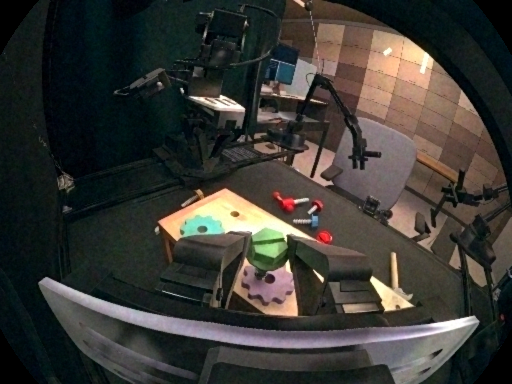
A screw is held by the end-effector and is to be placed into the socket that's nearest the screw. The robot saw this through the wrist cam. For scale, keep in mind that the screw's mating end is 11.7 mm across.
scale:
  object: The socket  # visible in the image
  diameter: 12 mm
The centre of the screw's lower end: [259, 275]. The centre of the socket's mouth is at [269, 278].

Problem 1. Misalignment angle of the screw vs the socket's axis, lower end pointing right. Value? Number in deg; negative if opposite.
0

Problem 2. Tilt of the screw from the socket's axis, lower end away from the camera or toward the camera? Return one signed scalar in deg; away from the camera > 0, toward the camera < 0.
10
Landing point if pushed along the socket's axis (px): [258, 277]
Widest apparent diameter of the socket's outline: 12 px
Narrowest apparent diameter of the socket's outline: 10 px
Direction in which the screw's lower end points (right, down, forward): [-0.10, 0.75, 0.66]
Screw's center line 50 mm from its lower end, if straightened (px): [270, 239]

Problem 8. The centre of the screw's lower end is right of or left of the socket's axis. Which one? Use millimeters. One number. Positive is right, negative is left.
-9.6

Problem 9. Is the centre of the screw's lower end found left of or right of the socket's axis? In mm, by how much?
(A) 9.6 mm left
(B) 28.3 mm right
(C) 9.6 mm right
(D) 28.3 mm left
A
